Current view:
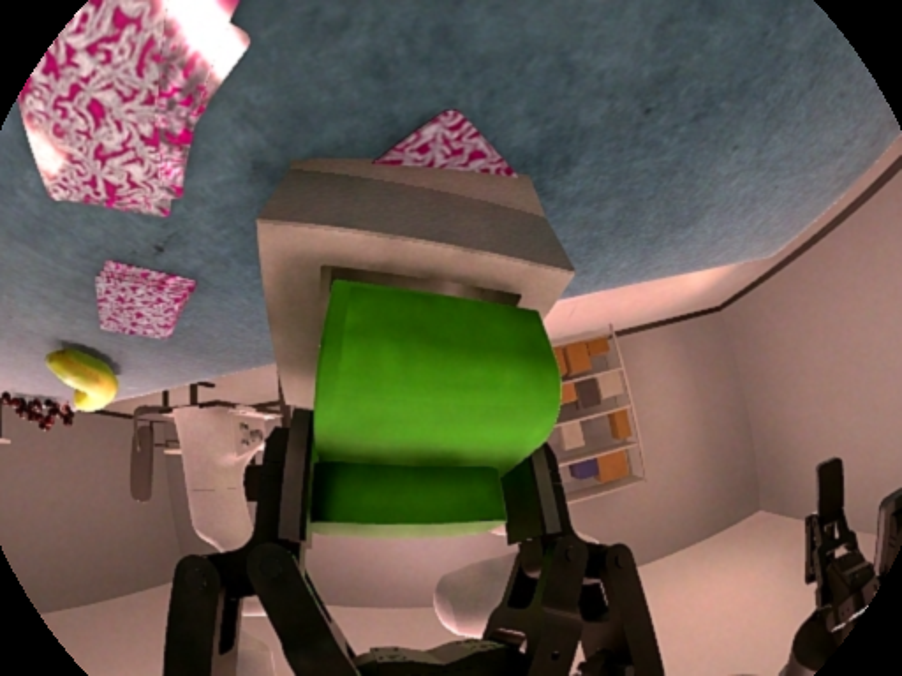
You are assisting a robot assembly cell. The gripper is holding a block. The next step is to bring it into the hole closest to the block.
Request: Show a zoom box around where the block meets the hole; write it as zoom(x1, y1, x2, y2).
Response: zoom(190, 170, 660, 640)
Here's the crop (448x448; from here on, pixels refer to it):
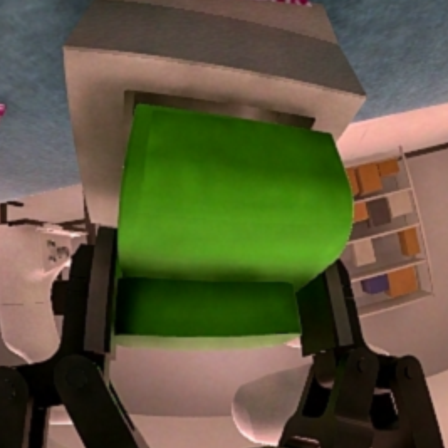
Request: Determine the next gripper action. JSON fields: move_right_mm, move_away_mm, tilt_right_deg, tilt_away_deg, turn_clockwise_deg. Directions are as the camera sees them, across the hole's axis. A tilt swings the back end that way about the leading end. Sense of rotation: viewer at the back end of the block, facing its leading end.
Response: {"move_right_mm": -4.2, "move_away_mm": 4.0, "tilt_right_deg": 0, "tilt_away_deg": 2, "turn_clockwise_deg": -1}
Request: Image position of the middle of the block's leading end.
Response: (217, 182)
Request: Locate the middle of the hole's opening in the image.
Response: (206, 166)
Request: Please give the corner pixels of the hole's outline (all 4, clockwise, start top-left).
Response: (124, 89), (317, 118), (258, 214), (124, 203)
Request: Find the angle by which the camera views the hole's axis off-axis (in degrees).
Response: 52
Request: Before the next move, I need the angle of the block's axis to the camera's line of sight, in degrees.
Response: 53
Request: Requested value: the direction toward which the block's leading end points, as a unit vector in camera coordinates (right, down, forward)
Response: [-0.10, -0.75, 0.65]
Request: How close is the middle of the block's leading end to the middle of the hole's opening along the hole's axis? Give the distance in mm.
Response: 10.1 mm
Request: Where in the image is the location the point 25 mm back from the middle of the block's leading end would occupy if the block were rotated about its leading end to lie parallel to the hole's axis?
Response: (221, 246)
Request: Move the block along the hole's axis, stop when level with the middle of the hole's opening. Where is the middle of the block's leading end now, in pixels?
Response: (216, 160)
